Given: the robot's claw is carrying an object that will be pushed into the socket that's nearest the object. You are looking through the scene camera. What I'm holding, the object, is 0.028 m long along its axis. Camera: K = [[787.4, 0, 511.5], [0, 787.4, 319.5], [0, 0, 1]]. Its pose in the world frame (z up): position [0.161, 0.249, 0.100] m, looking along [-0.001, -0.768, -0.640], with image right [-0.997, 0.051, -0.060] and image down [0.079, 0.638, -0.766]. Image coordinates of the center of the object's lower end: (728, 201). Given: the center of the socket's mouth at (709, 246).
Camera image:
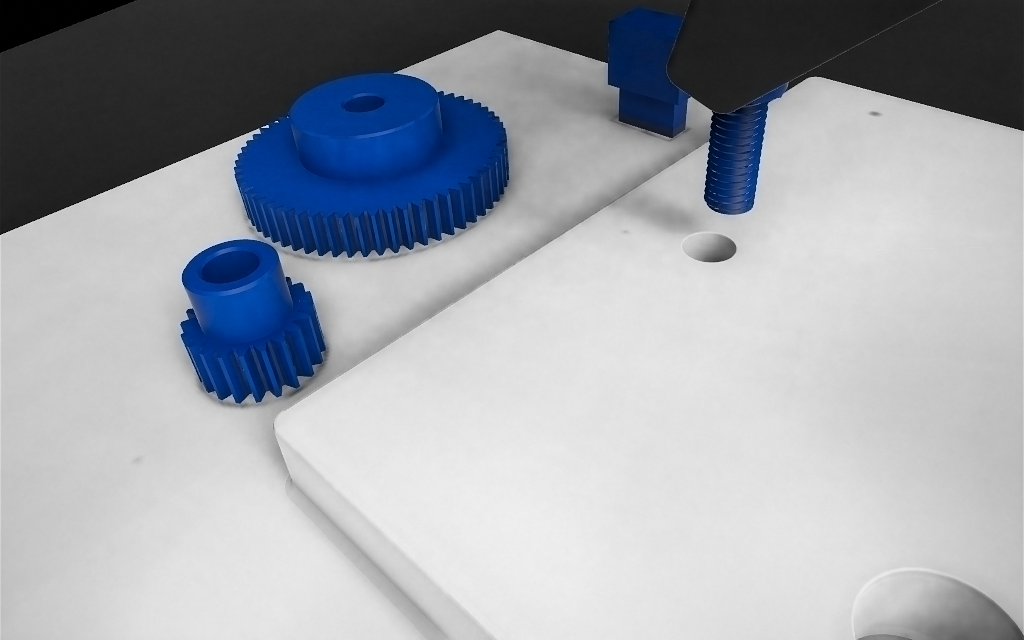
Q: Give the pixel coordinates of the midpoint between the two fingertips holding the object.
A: (711, 80)

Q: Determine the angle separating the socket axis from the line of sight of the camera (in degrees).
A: 56°

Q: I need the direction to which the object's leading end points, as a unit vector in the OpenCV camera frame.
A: [0.08, 0.75, 0.65]

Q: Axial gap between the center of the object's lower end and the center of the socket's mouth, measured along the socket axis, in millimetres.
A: 8.5 mm

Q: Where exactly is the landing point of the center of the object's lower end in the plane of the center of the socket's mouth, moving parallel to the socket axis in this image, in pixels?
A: (722, 243)

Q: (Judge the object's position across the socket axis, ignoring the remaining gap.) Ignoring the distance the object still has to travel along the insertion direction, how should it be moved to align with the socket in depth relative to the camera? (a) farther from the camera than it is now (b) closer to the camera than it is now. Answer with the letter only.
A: b

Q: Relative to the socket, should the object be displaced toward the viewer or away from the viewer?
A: Toward the viewer

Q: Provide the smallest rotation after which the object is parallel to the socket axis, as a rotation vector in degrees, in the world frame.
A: [1, -1, 0]

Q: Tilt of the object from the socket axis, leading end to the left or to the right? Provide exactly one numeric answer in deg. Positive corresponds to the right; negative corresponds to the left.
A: 1

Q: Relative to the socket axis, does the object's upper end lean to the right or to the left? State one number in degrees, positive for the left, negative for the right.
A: 1

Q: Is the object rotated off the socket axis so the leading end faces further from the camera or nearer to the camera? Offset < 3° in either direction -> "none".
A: none

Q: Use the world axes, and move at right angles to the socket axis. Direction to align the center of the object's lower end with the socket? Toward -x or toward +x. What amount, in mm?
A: +x, 2.5 mm
